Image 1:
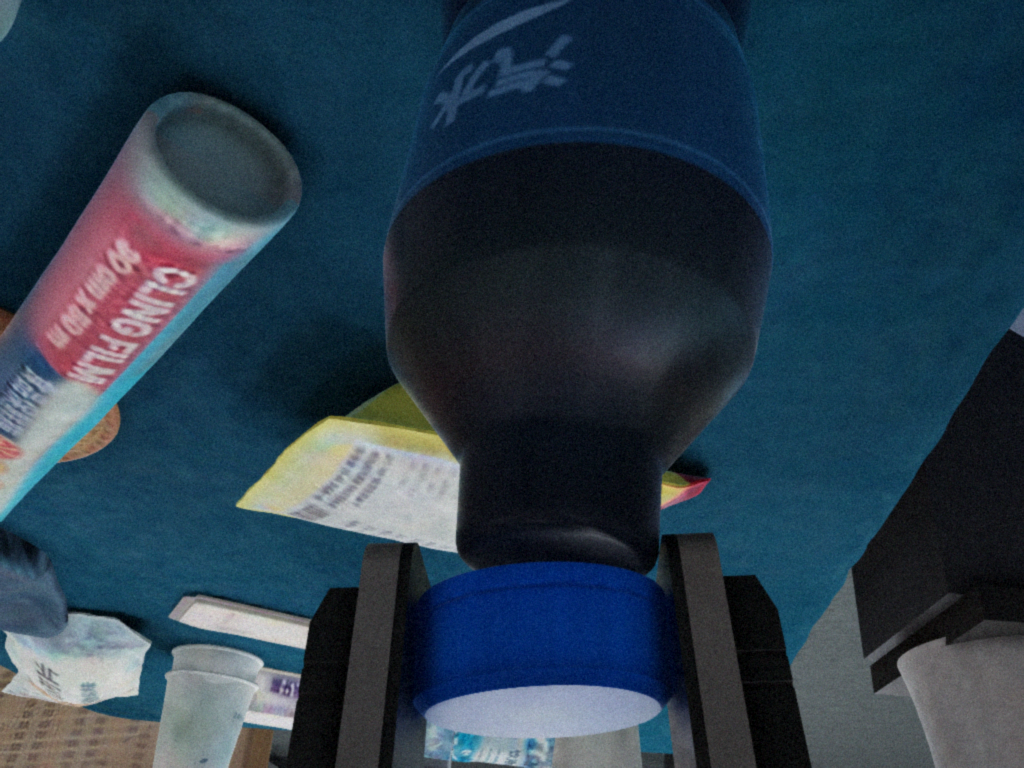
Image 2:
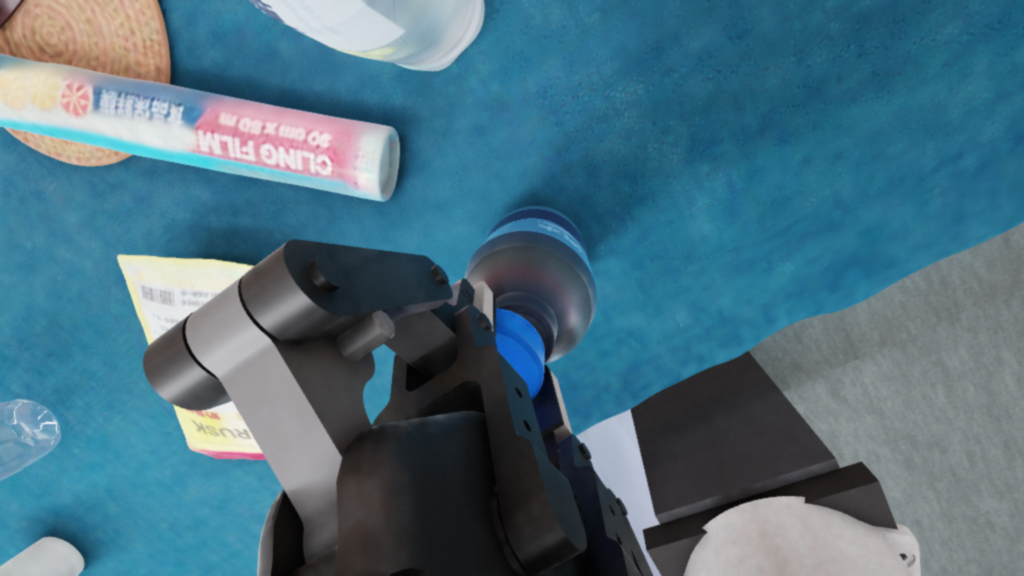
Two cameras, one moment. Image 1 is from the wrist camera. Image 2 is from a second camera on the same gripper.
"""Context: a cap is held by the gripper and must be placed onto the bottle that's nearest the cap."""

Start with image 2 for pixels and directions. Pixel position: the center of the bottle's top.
[516, 342]
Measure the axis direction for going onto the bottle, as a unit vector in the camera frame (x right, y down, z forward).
[0.11, -0.33, 0.94]
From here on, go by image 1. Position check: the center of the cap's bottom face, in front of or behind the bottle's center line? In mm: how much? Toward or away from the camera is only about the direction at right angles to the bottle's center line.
6.1 mm behind
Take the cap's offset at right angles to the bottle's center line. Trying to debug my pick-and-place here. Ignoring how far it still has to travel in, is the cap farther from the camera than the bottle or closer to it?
Farther
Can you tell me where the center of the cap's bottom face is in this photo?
[541, 604]
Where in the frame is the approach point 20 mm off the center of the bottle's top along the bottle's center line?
[548, 716]
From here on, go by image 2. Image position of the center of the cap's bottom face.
[498, 350]
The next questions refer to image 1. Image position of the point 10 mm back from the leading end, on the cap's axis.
[543, 676]
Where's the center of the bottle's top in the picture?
[556, 563]
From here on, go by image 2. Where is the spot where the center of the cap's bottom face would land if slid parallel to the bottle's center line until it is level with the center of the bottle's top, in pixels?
[499, 345]
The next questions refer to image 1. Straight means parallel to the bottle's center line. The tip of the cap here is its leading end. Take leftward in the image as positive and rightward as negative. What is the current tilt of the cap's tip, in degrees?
5°
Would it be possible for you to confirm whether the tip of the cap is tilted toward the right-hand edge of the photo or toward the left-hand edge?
It is tilted toward the left-hand edge.
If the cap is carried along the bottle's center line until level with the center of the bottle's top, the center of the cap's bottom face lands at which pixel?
[542, 578]
